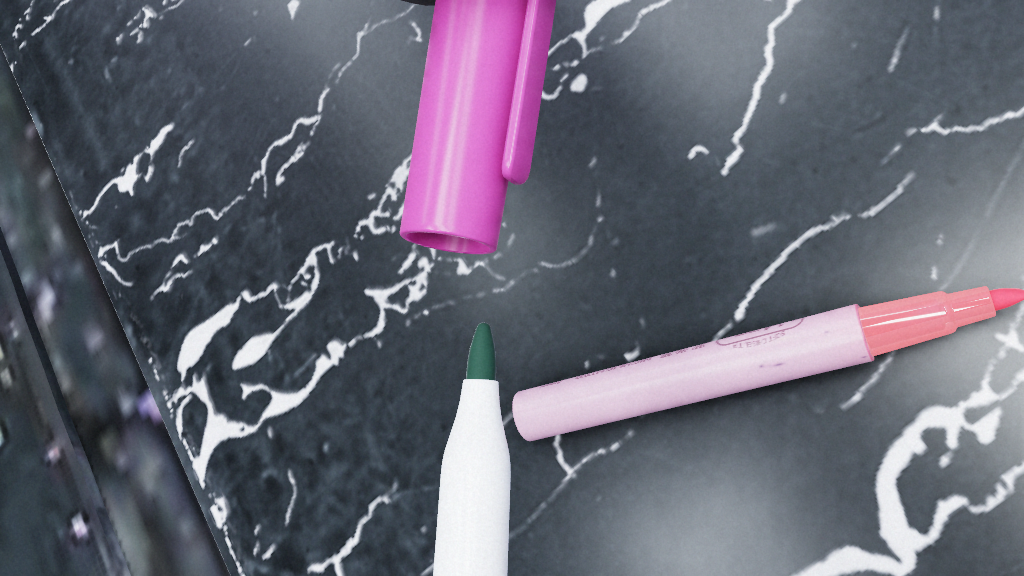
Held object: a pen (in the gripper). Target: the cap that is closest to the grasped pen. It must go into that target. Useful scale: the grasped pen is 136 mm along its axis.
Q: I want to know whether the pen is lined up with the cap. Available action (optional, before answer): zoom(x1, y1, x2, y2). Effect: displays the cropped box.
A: zoom(340, 86, 830, 576)
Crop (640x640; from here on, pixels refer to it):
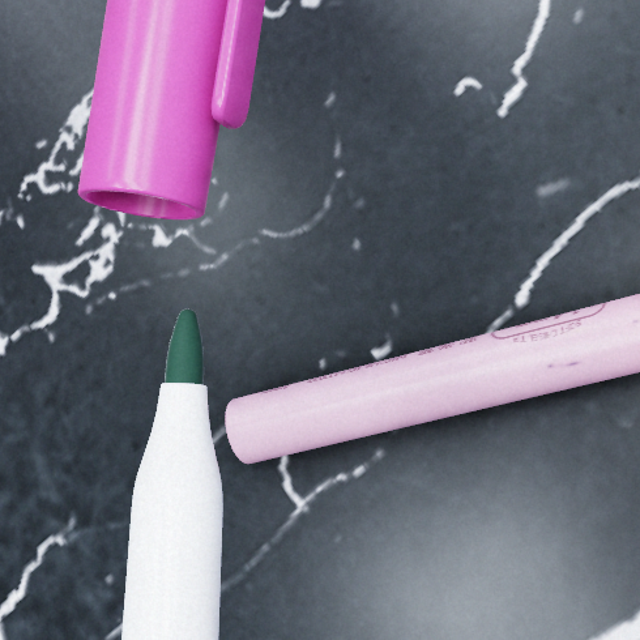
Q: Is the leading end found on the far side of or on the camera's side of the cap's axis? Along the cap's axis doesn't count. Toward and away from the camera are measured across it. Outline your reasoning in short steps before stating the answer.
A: Leading end at [188, 308], cap at [141, 205]
Gap along the axis ≈ 7.1 mm
Pushed straight in, it lands at [199, 231]
Its miss has a component of 17.4 px away from the camera
Scale that way ≈ 1.98 px/mm
Offset = 17.4 / 1.98 = 8.8 mm
Final answer: far side
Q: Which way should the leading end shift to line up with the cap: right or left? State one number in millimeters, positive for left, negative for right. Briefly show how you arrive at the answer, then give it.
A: Leading end at [188, 308], cap at [141, 205]
Gap along the axis ≈ 7.1 mm
Pushed straight in, it lands at [199, 231]
Its miss has a component of 61.9 px right
Scale that way ≈ 11.44 px/mm
Offset = 61.9 / 11.44 = 5.4 mm
Final answer: 5.4
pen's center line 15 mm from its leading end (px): [179, 477]
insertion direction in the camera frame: [0.15, -0.98, 0.14]
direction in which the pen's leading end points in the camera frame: [0.05, -0.99, 0.16]
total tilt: 6°
